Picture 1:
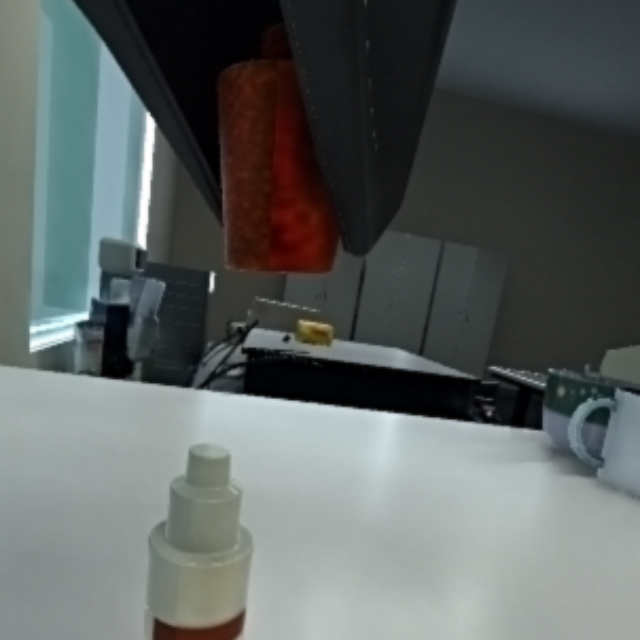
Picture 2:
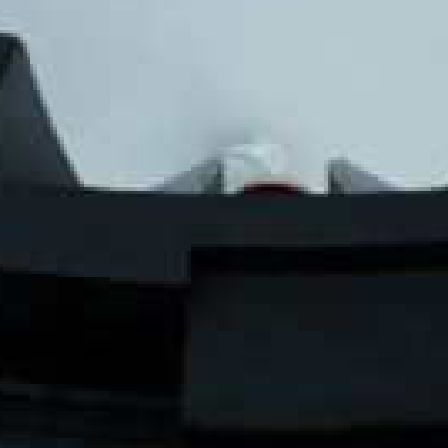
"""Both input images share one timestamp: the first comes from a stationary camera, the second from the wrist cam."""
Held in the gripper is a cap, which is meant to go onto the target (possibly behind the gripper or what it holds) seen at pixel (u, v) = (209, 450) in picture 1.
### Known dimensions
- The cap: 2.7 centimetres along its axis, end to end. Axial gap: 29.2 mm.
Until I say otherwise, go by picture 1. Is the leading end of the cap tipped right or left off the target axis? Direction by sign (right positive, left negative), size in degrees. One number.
7
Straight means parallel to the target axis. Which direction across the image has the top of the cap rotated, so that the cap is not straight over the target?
Left
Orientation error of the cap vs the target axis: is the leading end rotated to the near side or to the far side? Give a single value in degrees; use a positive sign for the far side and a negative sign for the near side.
4
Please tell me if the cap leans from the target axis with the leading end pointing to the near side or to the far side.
Far side
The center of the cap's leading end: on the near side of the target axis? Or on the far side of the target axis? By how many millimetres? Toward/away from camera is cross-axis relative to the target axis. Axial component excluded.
Near side, 7 mm
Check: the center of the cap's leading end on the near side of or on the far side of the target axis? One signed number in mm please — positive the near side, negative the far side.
7
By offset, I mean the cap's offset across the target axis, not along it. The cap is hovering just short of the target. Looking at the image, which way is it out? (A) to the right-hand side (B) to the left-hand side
A
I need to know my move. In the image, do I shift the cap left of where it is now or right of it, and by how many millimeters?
Left of it, 7 mm
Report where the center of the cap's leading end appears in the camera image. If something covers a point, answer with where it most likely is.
(280, 270)
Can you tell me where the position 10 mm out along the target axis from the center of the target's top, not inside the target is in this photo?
(216, 389)
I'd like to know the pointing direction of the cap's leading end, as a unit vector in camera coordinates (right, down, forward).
[-0.04, 0.95, 0.30]
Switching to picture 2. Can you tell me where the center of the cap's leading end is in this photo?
(275, 210)
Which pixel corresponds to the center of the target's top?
(228, 191)
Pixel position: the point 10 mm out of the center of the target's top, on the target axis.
(225, 195)
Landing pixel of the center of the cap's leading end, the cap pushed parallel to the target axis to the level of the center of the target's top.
(277, 196)
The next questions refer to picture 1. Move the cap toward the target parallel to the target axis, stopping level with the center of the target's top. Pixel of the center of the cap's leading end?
(253, 470)
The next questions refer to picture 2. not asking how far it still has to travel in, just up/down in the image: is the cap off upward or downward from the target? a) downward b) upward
a
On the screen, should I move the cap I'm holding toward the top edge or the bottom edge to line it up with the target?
top
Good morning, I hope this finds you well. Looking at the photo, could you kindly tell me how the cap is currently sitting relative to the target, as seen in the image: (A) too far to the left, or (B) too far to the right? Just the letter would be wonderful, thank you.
B
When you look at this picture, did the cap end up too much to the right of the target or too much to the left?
right
